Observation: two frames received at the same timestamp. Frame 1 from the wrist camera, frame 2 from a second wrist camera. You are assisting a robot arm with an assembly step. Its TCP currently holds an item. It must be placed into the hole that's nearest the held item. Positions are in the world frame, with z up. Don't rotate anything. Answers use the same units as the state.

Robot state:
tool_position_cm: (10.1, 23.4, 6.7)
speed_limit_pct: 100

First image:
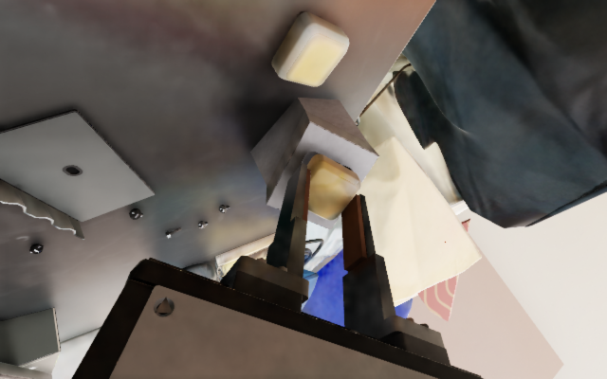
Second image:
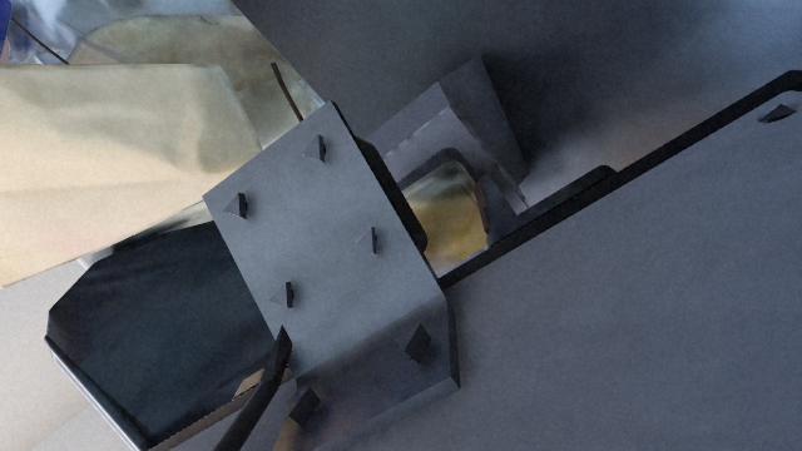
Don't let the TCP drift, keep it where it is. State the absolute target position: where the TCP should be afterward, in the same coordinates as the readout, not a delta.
(10.1, 23.4, 6.7)
